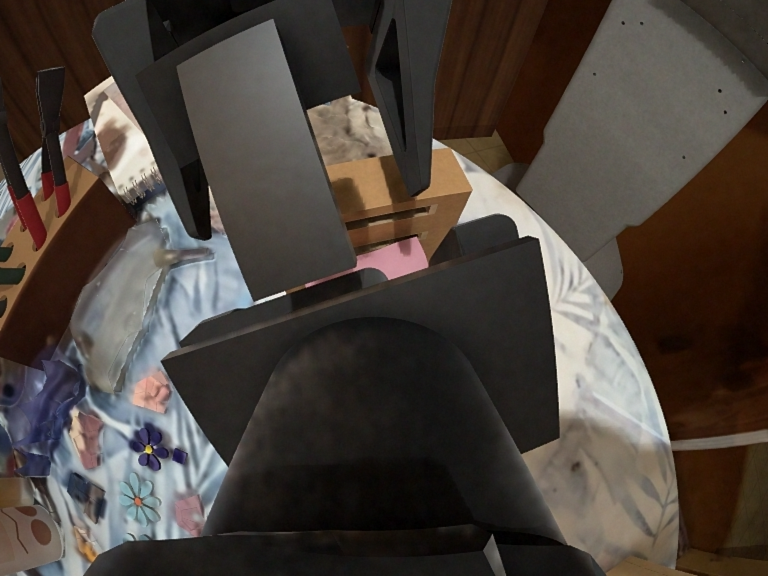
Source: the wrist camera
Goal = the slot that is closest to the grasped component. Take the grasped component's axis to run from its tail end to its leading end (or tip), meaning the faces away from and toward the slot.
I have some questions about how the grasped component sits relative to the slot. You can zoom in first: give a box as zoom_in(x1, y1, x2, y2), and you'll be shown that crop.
zoom_in(230, 110, 480, 360)
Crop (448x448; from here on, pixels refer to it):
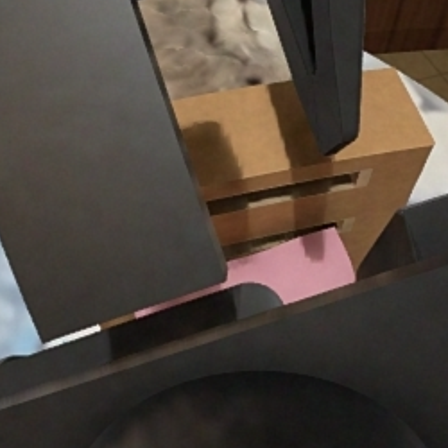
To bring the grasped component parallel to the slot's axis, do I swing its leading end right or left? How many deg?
Left, 0.3 deg
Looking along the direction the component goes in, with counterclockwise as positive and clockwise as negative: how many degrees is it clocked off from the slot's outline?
13.7°
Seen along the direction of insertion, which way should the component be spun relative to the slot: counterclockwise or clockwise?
It should be spun clockwise.
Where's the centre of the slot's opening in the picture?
(233, 249)
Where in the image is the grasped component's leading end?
(231, 261)
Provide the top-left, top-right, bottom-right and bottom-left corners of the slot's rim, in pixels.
(117, 270), (344, 219), (340, 232), (121, 282)
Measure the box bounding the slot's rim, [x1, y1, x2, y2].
[117, 219, 344, 282]
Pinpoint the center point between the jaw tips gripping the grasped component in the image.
(253, 335)
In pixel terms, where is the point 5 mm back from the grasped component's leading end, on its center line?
(235, 275)
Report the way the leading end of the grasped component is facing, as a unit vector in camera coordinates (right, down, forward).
[-0.27, -0.90, 0.34]
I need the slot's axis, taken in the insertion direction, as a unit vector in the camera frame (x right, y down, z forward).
[-0.28, -0.90, 0.34]
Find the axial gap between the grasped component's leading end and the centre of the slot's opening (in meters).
0.0047 m
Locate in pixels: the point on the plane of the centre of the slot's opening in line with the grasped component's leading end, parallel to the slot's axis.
(227, 248)
